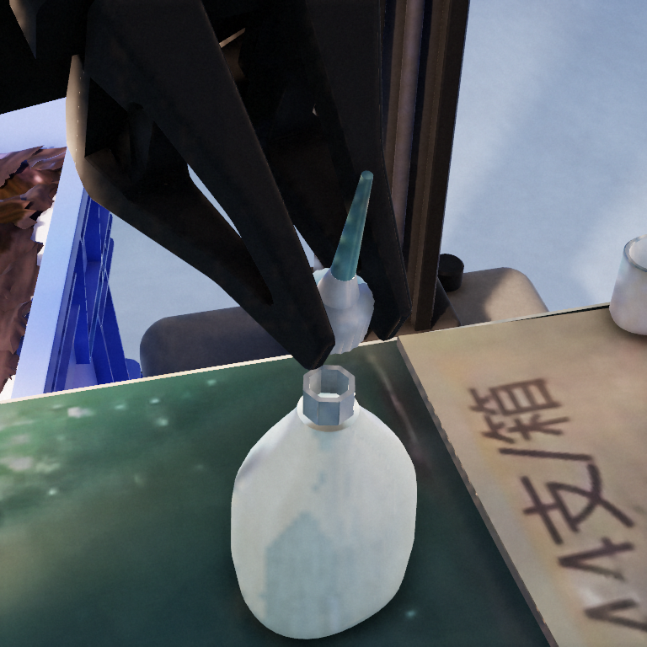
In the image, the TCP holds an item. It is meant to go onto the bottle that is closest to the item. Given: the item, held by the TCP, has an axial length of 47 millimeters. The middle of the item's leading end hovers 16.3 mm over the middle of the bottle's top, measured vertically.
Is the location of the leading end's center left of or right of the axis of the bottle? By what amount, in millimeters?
Left, 0.3 mm

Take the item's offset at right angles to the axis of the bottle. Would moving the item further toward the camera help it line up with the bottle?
Yes

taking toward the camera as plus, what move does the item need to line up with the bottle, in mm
+1.7 mm

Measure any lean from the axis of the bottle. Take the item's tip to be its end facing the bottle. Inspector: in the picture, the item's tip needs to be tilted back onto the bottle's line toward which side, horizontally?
Right

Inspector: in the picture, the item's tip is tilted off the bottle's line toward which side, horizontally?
Left

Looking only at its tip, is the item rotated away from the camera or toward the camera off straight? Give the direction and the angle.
Away from the camera, 12°

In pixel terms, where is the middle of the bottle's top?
(329,383)

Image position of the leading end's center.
(329,324)

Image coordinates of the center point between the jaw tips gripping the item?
(361,344)

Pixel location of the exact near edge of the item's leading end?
(327,355)

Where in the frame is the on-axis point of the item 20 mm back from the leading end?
(344,266)

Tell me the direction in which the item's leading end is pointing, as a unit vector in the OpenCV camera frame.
[-0.14, 0.58, 0.80]

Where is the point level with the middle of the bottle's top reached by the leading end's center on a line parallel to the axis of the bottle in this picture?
(327,377)

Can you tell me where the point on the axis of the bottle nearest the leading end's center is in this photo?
(331,329)
